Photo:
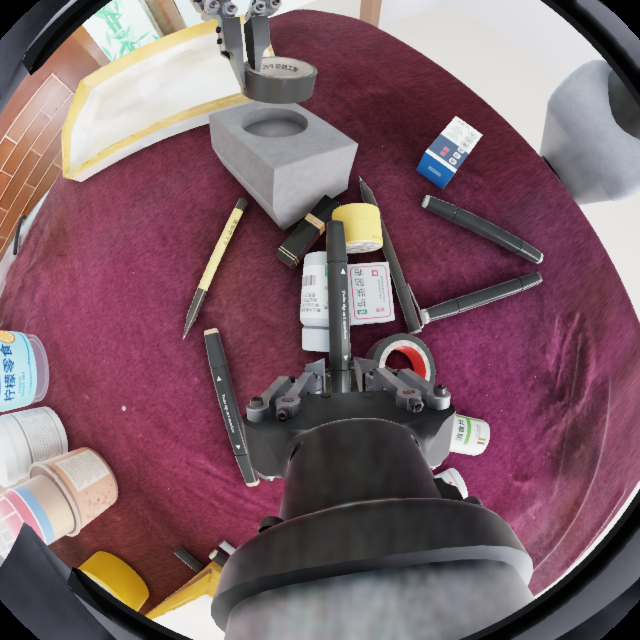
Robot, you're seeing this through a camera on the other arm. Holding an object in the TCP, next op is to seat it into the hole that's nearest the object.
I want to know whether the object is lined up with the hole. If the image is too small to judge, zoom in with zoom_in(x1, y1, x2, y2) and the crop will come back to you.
zoom_in(210, 40, 330, 160)
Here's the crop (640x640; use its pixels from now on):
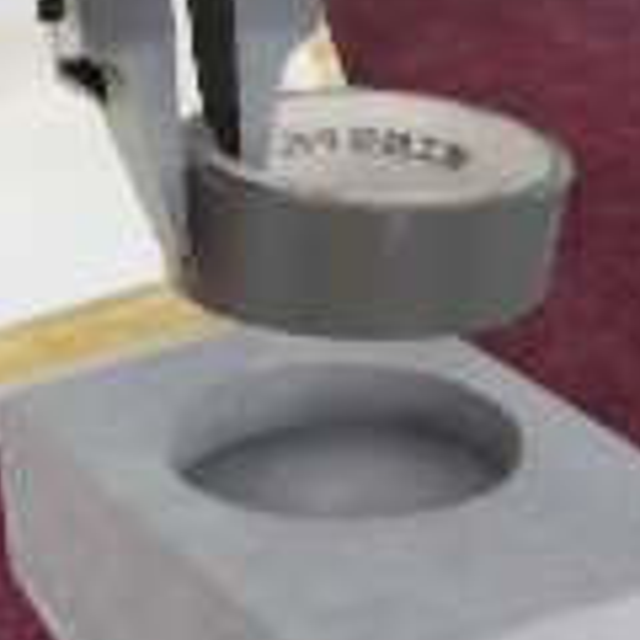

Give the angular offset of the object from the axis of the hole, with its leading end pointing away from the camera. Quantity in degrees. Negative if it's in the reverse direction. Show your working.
If it were straight, the object would be seen about 69° from end-on
It's seen about 66° from end-on
Its tail end leans 69 - 66 = 3° closer to the camera, so its leading end points farther from the camera
=> 3

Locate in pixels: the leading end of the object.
[354, 264]

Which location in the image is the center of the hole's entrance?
[342, 433]

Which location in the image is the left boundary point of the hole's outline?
[161, 434]

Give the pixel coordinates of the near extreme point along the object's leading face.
[348, 343]

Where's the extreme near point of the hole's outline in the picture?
[337, 520]

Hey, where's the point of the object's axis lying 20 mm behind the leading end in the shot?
[369, 149]

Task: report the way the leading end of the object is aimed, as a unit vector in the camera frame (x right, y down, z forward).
[-0.19, 0.37, 0.91]

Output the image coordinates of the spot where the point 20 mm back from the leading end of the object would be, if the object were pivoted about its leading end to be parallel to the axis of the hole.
[364, 147]

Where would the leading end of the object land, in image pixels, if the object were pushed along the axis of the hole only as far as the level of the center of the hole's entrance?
[342, 431]
